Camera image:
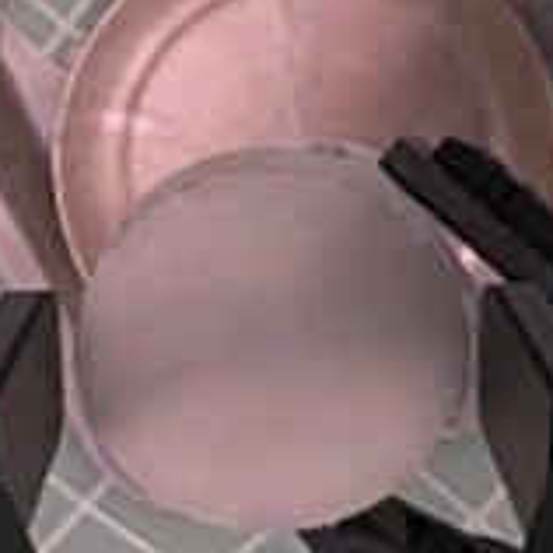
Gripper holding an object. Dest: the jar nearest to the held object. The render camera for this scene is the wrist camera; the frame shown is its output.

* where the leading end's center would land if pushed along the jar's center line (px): x=282, y=291
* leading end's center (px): x=283, y=331
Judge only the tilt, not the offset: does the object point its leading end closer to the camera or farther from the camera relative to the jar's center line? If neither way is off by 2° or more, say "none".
none
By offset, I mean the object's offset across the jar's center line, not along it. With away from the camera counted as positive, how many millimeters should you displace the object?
9.8 mm
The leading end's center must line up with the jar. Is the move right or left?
right
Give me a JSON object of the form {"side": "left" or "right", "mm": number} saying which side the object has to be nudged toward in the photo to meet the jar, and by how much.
{"side": "right", "mm": 7.0}
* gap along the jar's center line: 15.6 mm
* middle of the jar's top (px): x=330, y=346
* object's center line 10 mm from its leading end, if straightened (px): x=283, y=361
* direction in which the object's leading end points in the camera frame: [-0.03, -0.24, 0.97]
